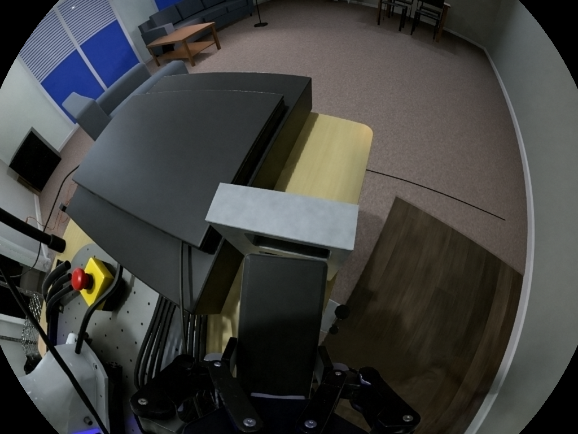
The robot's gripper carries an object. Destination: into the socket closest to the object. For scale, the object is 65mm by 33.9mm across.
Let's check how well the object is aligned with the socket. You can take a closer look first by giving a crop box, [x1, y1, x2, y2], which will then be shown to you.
[160, 164, 430, 434]
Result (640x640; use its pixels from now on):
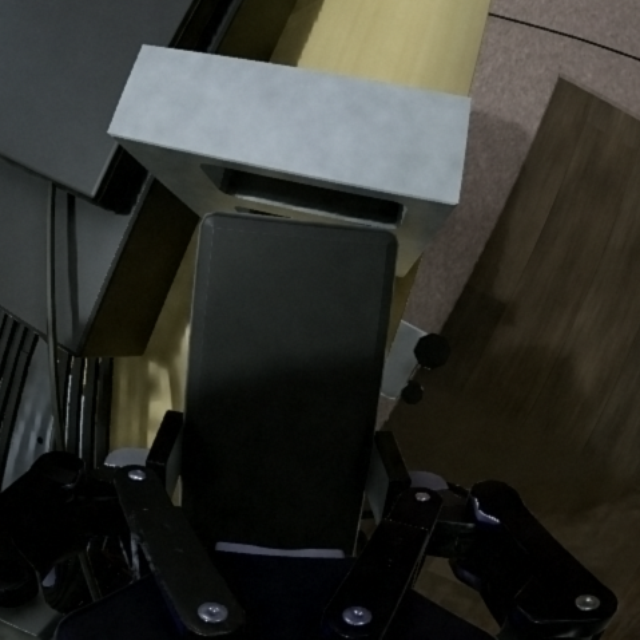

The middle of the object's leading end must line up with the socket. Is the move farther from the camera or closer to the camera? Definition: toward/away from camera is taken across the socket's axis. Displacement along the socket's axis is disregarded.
Closer

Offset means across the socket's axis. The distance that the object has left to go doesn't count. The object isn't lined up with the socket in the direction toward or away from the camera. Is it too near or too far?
Too far

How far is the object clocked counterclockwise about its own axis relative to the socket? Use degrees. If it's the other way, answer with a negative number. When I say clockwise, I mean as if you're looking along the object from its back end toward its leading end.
-11

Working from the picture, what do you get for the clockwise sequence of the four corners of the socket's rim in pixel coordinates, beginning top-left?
(194,160), (409,204), (398,230), (222,194)

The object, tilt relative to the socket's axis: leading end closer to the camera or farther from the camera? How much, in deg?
13 deg closer

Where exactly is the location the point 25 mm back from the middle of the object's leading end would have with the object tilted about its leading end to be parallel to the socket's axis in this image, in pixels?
(282,290)

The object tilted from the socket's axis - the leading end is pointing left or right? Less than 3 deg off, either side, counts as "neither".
Left

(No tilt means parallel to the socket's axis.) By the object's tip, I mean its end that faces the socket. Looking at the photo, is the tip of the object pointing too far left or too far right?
It's pointing too far left.

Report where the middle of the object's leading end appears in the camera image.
(299,219)

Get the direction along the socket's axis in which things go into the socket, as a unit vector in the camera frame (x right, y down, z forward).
[0.23, -0.90, 0.38]

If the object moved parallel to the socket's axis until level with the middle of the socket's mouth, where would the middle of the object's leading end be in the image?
(304,201)

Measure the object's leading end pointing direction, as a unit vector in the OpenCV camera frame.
[0.10, -0.98, 0.16]

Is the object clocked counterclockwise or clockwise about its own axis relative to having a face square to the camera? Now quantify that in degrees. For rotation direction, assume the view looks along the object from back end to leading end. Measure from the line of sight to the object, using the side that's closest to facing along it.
3 deg clockwise

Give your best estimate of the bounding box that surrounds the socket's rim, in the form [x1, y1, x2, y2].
[194, 160, 409, 230]

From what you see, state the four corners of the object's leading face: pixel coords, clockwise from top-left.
(204,209), (215,209), (379,226), (398,229)

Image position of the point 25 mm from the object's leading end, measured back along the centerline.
(292,291)

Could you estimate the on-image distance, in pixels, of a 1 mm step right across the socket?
2.9

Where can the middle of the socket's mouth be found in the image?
(303,199)

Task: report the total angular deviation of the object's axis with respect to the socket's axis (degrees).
15
